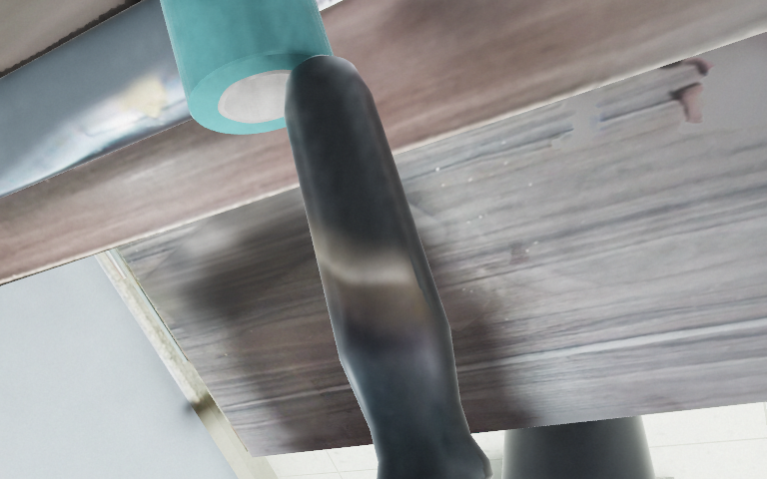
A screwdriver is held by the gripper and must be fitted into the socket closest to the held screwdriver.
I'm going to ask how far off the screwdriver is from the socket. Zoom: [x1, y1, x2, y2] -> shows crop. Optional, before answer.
[140, 0, 540, 400]
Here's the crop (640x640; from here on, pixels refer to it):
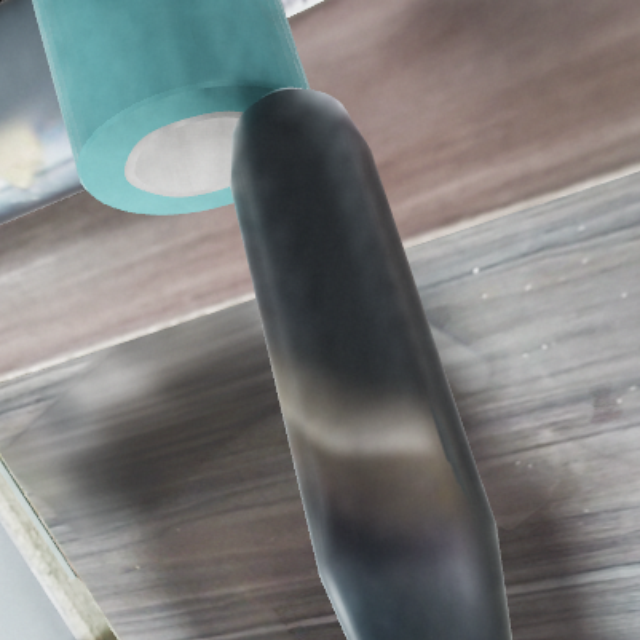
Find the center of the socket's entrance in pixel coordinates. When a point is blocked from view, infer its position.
(204, 157)
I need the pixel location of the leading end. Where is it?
(284, 109)
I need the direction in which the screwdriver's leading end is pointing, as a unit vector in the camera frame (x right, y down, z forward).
[-0.26, -0.86, 0.44]
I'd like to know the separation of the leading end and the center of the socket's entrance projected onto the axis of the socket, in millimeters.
2.6
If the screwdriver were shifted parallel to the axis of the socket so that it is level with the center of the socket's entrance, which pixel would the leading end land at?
(279, 93)
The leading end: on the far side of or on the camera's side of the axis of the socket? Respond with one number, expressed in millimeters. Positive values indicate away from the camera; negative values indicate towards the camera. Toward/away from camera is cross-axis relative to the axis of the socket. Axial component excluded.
-11.6
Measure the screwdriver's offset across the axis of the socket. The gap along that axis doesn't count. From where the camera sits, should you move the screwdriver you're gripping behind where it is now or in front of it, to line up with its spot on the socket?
Behind
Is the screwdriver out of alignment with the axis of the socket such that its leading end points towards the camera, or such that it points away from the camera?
Away
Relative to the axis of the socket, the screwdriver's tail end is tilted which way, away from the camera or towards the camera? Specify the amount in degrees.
15.1 degrees towards
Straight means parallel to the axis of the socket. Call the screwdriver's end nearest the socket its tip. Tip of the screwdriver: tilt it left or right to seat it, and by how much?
Left by 2.3°
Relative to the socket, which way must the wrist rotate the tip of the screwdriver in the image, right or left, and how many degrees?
Left, 2.3 degrees
